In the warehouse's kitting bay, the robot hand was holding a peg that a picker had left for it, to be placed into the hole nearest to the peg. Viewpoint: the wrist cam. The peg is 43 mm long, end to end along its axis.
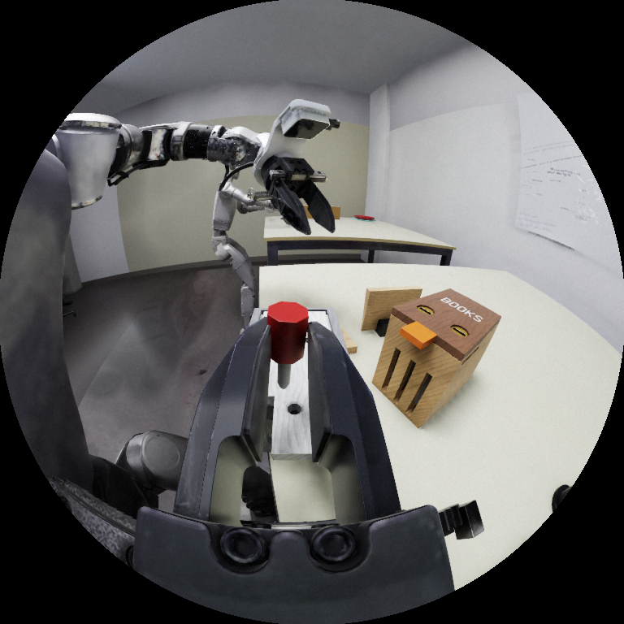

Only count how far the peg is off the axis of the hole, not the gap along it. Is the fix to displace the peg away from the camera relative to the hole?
No

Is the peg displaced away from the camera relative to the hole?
Yes

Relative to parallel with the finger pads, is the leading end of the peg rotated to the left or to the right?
Left

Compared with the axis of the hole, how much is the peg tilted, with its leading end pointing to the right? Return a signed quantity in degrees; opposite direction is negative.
-4.9

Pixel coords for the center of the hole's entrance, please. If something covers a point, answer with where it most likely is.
x=294, y=407

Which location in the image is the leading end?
x=283, y=387

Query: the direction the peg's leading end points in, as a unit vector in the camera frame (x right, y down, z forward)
[-0.12, 0.86, 0.49]

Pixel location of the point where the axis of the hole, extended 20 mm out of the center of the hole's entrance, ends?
x=293, y=383

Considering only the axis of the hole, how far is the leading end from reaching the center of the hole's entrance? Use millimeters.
15.0 mm

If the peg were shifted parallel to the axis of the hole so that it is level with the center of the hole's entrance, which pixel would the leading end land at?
x=284, y=404
